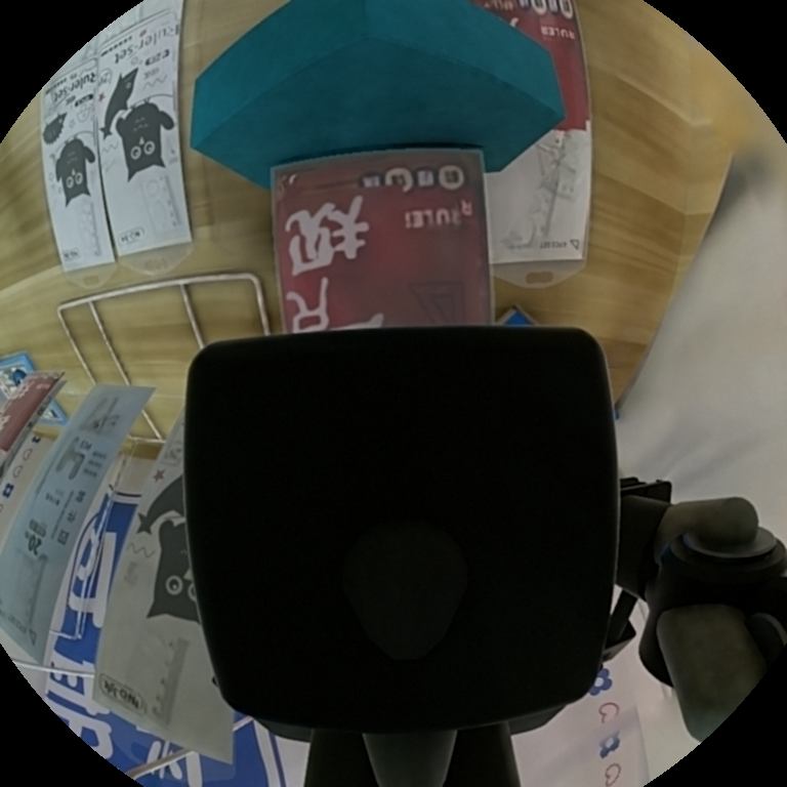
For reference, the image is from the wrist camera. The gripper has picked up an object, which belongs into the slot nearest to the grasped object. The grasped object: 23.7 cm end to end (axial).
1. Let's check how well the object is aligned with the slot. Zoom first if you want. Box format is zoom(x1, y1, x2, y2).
zoom(140, 40, 550, 450)
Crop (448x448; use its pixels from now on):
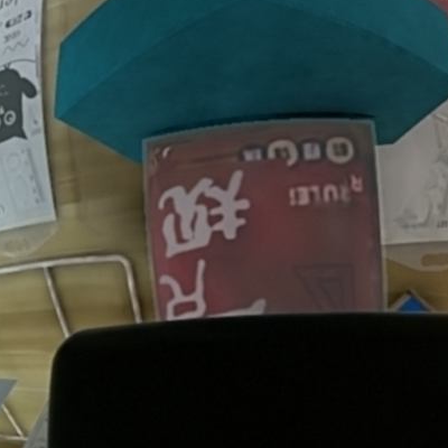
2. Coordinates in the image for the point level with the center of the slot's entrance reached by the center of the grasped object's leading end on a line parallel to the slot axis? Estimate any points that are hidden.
(256, 116)
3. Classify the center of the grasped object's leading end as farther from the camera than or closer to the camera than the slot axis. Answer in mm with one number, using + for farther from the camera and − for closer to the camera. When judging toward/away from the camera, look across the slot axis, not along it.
-0.3
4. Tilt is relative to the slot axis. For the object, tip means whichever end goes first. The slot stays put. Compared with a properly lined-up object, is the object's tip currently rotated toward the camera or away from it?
The tip is rotated 3.1° away from the camera.
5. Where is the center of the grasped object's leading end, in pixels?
(256, 120)
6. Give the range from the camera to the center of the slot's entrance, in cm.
13.6 cm
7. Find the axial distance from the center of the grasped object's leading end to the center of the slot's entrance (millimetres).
1.6 mm
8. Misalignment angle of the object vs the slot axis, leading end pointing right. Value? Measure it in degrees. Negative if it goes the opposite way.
-0.3
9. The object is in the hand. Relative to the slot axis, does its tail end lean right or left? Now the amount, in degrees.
Right, 0.3 degrees
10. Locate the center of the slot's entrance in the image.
(261, 116)
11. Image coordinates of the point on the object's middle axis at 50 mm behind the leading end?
(267, 252)
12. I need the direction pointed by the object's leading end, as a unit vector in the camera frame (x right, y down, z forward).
[-0.08, -0.95, -0.31]
